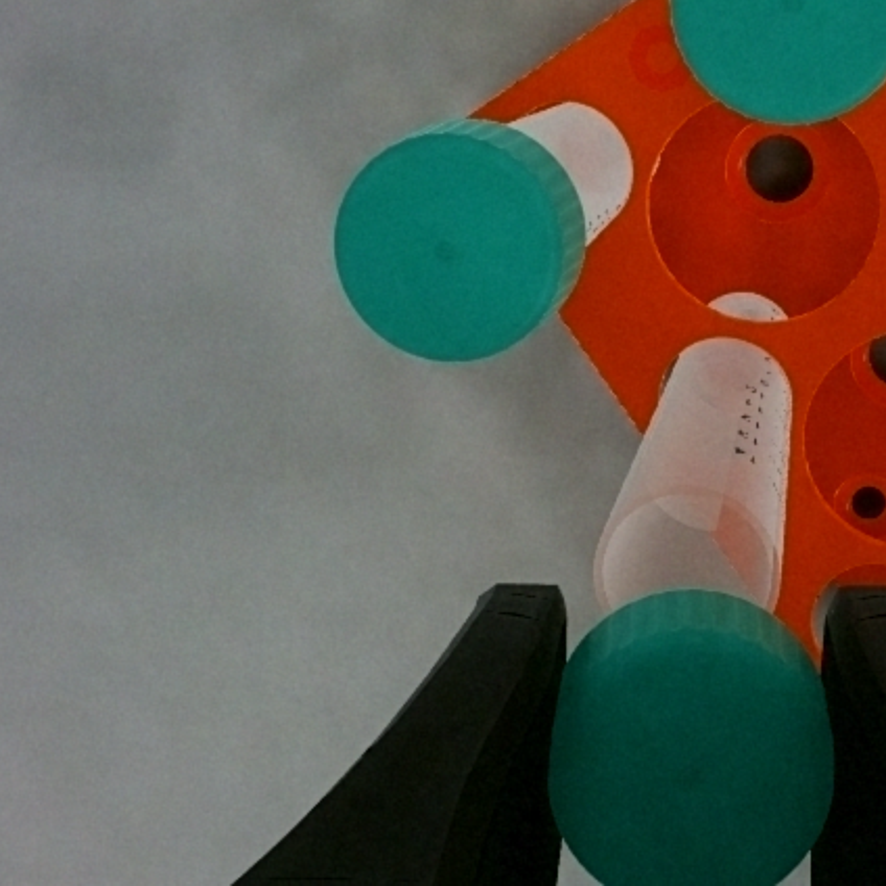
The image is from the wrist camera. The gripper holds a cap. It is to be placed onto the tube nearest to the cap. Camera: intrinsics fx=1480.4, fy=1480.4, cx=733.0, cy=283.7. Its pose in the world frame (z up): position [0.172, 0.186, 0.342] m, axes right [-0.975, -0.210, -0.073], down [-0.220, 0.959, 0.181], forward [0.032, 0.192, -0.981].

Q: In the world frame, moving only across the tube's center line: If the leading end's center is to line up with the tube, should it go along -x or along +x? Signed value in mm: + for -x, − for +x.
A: -3.1
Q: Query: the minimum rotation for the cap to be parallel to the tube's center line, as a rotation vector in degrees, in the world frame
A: [-9, 5, 0]
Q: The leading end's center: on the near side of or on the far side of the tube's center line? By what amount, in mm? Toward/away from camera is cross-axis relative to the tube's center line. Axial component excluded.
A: far side, 3.3 mm
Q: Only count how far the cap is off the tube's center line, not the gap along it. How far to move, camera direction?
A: 3.3 mm toward the camera.
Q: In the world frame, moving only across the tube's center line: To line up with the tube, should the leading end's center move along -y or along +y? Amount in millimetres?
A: -y, 3.4 mm
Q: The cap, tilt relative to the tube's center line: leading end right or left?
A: left
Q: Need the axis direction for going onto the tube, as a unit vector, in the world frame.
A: [0.00, 0.00, -1.00]
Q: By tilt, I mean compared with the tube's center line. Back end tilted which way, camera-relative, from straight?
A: Toward the camera.
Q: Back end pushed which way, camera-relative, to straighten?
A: Away from the camera.
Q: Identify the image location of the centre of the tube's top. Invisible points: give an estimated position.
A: (686, 576)
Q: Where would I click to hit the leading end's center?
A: (690, 724)
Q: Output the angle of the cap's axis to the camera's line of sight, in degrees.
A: 19.1 degrees
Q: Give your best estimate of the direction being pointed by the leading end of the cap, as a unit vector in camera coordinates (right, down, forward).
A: [-0.04, -0.04, 1.00]
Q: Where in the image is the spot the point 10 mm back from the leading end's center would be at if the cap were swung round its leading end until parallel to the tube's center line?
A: (675, 792)
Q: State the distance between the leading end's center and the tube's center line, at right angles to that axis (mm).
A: 4.6 mm
